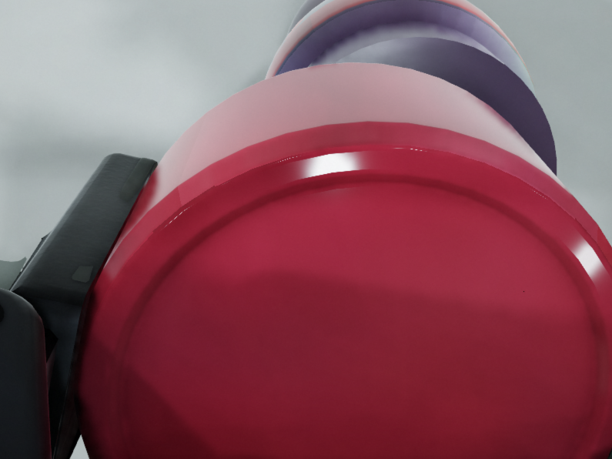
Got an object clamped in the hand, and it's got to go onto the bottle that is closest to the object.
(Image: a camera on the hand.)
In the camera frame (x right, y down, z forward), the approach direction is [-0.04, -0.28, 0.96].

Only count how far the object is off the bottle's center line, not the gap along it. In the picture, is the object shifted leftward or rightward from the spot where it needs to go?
It's shifted leftward.
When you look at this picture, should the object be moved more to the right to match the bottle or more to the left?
right
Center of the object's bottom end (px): [346, 269]
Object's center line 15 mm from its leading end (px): [353, 334]
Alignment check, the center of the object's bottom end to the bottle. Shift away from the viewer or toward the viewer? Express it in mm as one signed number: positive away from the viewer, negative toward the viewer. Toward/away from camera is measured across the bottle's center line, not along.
-2.0
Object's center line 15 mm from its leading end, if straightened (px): [348, 328]
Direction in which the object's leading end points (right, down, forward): [-0.07, -0.33, 0.94]
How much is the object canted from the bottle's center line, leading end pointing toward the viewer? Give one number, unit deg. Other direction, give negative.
3
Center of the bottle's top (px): [414, 180]
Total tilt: 3°
